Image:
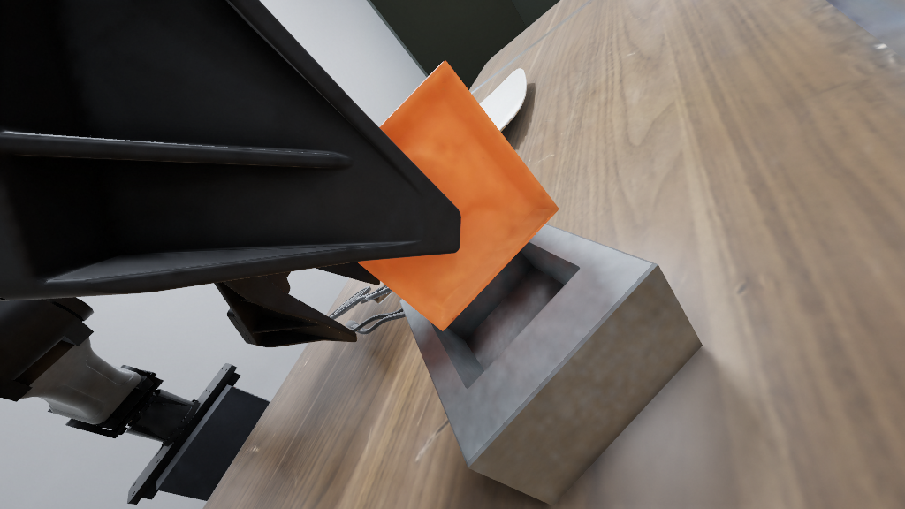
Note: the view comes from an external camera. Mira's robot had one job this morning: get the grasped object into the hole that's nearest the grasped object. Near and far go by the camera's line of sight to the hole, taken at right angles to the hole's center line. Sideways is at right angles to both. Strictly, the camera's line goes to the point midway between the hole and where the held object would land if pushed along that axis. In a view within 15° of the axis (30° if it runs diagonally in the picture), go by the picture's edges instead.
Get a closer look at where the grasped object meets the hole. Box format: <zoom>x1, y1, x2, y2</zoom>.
<zoom>350, 180, 670, 500</zoom>
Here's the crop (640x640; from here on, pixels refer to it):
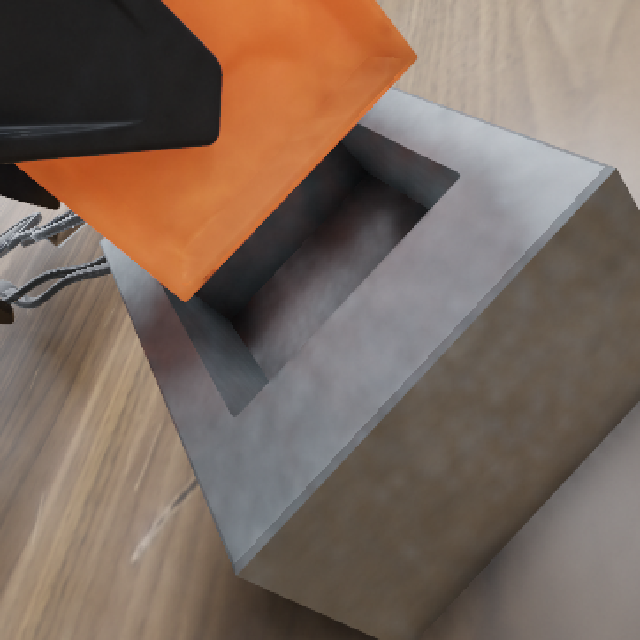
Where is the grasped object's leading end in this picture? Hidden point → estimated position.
(246, 141)
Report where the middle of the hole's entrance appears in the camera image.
(273, 225)
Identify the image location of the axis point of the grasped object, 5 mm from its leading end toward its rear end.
(229, 124)
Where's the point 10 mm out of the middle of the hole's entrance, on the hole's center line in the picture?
(243, 197)
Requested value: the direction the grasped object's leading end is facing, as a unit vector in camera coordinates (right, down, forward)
[0.67, 0.65, 0.37]
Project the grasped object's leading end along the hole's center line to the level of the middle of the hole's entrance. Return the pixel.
(292, 187)
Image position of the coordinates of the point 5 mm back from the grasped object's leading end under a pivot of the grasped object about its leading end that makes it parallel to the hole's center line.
(230, 125)
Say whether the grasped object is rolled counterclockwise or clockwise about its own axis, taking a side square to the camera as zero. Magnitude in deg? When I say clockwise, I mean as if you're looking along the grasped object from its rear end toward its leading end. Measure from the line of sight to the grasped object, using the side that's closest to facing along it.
counterclockwise, 5°
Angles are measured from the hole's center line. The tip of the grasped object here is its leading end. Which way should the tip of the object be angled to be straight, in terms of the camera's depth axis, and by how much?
Away from the camera, 6°
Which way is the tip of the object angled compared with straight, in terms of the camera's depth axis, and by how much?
Toward the camera, 6°
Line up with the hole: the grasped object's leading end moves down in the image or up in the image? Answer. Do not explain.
down
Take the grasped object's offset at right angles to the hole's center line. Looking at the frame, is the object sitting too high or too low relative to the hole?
Too high
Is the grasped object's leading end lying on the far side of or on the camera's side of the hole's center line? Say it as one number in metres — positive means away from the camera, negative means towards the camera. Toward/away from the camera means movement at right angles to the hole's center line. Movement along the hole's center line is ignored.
0.005
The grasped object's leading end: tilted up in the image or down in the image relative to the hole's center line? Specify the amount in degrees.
down, 1°
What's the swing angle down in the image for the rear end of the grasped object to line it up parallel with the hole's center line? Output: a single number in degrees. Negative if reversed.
1
